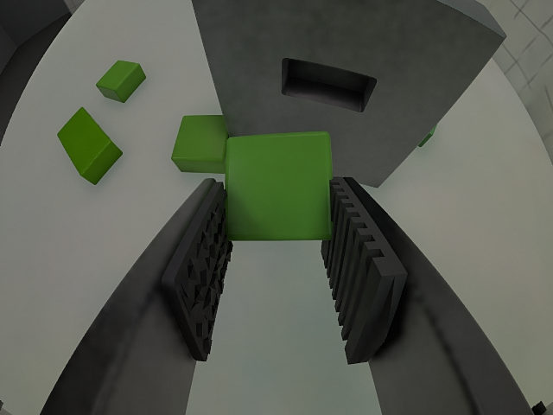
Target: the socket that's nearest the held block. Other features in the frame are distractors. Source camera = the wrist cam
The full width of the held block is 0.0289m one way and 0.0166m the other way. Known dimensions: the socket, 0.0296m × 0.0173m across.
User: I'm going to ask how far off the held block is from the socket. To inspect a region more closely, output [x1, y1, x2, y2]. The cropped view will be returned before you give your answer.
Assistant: [190, 0, 490, 300]
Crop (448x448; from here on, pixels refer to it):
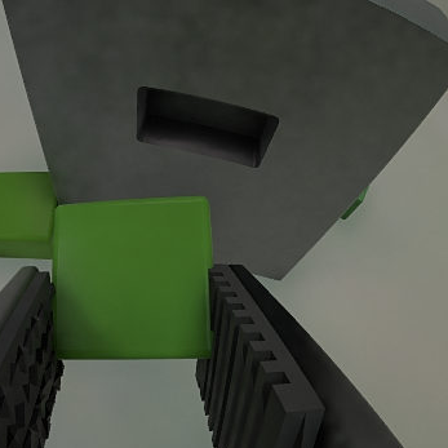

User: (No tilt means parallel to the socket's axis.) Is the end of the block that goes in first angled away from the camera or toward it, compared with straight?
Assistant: toward

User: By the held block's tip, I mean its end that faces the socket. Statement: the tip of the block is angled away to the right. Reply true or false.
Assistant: false

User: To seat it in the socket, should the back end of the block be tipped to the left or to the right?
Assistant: left

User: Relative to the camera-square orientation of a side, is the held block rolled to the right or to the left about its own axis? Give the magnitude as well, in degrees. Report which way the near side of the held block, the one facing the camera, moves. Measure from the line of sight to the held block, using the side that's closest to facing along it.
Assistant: Left, 7°

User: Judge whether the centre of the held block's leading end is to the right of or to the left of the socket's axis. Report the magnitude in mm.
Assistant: Left, 10 mm

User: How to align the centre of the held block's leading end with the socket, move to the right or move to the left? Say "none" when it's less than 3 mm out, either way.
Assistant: Right

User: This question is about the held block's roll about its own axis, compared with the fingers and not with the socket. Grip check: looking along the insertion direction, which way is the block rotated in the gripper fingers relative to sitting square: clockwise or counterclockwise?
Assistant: Counterclockwise

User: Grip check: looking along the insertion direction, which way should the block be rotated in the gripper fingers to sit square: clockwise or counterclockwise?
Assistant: Clockwise

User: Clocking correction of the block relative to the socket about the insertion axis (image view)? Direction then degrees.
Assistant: CW 7 deg

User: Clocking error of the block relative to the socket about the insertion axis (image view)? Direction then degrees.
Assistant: CCW 7 deg

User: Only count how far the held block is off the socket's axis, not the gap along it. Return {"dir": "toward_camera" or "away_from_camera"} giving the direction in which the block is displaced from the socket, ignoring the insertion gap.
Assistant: {"dir": "away_from_camera"}

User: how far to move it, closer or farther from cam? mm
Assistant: closer, 7 mm

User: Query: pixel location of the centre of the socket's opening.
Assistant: (203, 128)

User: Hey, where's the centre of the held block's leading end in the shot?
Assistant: (134, 213)

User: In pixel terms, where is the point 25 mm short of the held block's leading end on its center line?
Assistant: (136, 338)

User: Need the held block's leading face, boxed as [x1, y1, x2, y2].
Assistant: [52, 193, 209, 230]

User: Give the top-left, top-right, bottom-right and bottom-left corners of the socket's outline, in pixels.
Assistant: (137, 85), (281, 118), (258, 169), (136, 141)

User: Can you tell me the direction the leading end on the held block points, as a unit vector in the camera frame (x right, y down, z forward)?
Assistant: [-0.01, -0.99, 0.11]

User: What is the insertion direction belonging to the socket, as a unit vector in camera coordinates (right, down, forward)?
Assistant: [0.24, -0.93, 0.29]

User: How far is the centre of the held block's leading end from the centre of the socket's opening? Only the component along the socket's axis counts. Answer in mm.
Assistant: 22 mm

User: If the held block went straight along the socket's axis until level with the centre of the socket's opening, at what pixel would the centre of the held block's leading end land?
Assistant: (156, 138)
